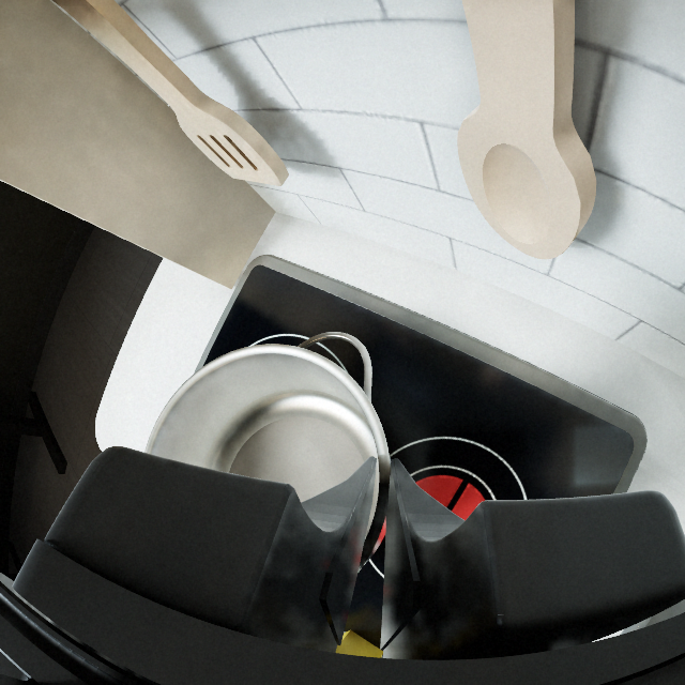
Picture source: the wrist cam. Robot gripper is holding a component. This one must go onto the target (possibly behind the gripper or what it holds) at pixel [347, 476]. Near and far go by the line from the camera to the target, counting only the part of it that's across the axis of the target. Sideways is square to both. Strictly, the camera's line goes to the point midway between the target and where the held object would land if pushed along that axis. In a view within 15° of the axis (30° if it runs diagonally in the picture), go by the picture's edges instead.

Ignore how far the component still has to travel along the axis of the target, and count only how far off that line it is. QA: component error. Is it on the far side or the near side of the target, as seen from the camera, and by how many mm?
Far side, 25.1 mm

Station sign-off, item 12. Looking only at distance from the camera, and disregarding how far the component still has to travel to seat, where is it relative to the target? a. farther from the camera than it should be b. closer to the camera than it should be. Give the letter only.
a

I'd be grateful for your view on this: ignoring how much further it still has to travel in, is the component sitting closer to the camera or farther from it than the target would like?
farther

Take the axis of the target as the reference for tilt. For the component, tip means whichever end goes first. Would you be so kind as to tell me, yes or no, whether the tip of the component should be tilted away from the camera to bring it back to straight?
No

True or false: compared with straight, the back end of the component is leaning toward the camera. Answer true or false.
true

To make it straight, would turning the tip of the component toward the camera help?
Yes

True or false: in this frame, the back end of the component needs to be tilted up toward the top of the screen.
False
